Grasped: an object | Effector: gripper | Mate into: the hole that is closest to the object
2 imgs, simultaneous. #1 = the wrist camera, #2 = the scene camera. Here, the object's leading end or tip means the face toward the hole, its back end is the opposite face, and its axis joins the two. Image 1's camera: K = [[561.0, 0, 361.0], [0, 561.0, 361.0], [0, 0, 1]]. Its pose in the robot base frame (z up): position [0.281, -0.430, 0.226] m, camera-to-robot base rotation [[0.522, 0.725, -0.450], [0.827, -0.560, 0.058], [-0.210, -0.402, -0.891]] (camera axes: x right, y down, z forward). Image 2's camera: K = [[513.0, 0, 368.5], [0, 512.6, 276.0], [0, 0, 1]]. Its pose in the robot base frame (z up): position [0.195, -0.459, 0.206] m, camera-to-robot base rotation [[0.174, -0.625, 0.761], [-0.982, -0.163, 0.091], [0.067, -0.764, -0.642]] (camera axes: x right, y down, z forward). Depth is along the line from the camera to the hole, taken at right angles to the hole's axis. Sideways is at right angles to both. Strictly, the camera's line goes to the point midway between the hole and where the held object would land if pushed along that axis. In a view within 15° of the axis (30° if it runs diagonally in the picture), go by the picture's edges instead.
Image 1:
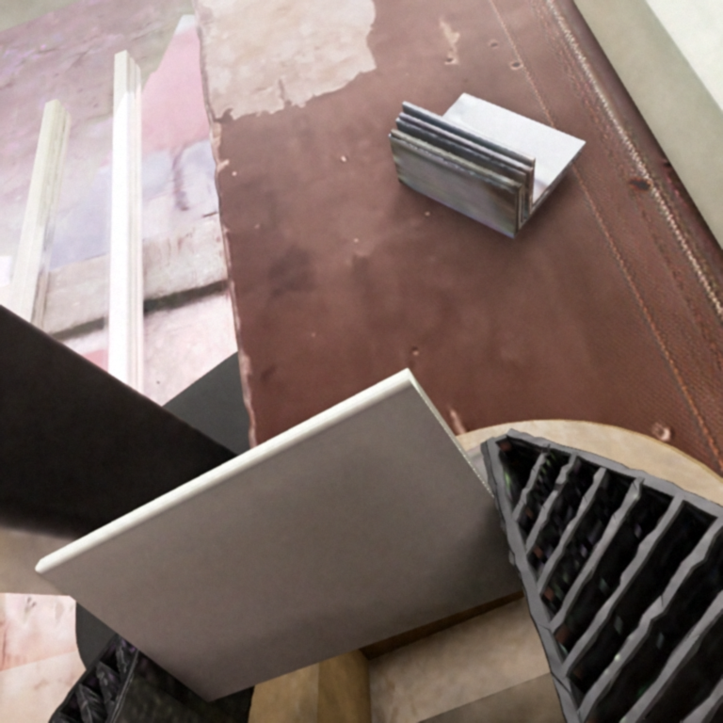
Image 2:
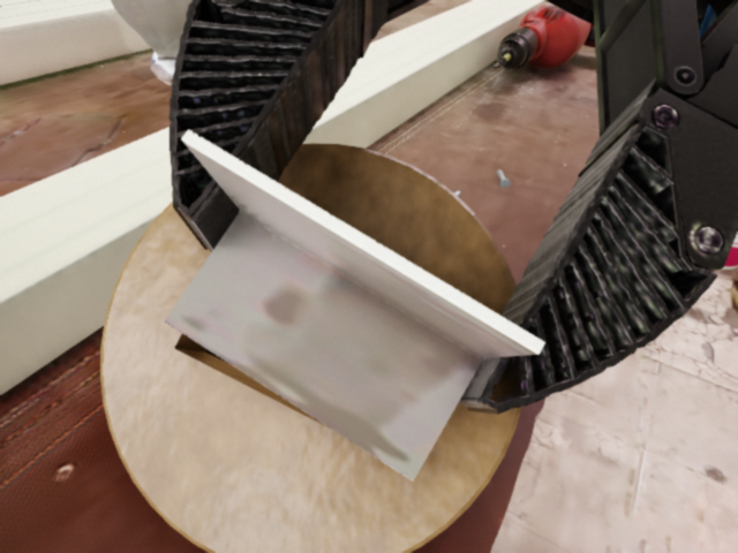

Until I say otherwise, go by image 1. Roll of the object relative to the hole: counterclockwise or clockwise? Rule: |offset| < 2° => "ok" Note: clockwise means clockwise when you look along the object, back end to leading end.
Clockwise

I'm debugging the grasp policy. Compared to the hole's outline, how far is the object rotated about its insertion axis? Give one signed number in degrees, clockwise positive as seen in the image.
6°

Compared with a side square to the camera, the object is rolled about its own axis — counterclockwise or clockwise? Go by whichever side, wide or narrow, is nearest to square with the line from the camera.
Clockwise

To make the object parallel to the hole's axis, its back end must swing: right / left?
Right

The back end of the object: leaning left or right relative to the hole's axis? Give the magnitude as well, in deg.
3° left
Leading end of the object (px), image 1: [365, 566]
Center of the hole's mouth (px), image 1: [457, 616]
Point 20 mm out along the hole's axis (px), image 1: [407, 546]
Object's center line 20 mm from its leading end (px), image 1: [293, 487]
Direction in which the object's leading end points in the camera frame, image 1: [0.54, 0.74, 0.40]
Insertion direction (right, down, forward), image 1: [0.49, 0.77, 0.40]
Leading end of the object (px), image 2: [326, 336]
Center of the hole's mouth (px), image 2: [308, 343]
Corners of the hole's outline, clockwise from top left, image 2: [233, 237], [447, 338], [391, 460], [174, 348]
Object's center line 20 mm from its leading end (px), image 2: [315, 329]
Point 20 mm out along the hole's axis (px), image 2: [291, 337]
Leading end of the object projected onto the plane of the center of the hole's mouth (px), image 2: [339, 343]
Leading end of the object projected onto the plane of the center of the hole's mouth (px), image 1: [427, 645]

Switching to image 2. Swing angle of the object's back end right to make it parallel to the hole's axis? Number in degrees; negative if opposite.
-3

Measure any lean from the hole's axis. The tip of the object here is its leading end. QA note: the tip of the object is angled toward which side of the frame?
Left
